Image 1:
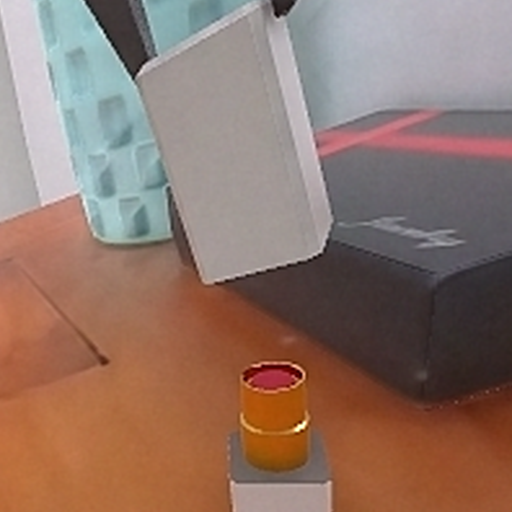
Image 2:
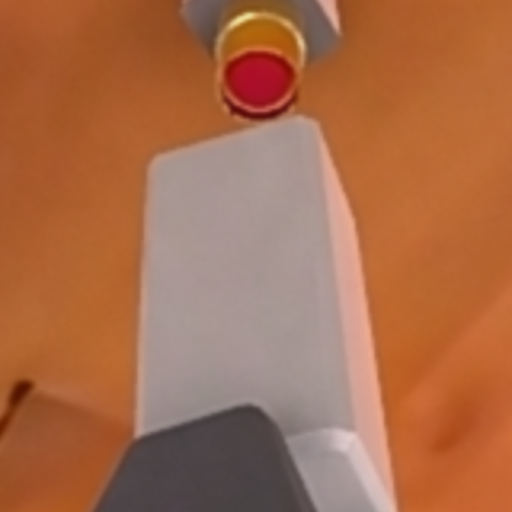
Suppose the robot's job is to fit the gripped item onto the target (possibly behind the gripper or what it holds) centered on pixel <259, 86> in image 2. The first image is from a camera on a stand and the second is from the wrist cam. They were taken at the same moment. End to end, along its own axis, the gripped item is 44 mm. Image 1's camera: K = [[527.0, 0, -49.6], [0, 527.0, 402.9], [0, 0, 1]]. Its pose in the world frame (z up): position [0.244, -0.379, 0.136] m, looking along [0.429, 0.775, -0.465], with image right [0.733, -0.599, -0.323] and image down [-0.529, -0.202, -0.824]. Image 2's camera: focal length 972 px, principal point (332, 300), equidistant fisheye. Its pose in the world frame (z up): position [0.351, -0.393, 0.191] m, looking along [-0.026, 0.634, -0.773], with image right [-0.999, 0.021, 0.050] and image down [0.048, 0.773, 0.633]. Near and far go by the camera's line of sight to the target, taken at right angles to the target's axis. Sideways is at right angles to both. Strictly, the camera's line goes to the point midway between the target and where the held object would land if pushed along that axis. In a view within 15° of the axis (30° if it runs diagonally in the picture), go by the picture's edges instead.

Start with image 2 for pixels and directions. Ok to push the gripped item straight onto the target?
Not yet. Swing the gripped item's rear end 3° left and 11° closer to the camera, pivoting on its leading end. Then guide it straight on.
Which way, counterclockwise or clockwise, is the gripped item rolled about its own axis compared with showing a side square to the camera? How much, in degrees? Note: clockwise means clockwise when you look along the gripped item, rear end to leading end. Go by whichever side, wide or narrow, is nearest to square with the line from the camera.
counterclockwise, 16°
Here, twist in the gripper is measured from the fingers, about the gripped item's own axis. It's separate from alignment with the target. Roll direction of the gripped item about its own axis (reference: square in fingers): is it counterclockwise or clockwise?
clockwise
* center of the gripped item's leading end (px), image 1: (266, 251)
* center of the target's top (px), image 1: (271, 376)
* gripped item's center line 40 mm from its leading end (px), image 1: (209, 53)
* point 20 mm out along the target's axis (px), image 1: (268, 299)
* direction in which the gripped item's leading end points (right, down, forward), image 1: [0.46, 0.83, 0.33]
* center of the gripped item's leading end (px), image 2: (254, 196)
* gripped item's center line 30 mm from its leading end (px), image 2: (265, 395)
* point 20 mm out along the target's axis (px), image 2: (257, 152)
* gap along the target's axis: 30.8 mm
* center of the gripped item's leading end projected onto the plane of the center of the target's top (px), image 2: (258, 86)
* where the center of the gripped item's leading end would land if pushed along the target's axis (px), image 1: (272, 376)
